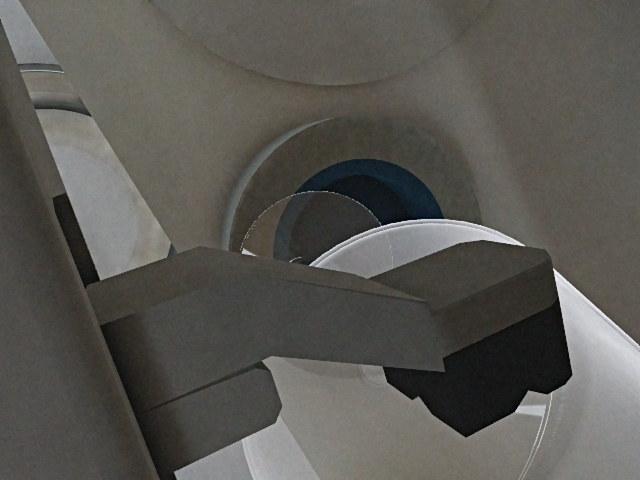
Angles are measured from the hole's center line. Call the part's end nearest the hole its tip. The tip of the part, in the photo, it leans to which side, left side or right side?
right

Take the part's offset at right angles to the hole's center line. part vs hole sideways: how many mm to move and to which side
23.9 mm, right

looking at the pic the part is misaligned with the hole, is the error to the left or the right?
to the left

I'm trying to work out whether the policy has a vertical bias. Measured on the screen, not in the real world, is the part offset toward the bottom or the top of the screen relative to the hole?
Bottom
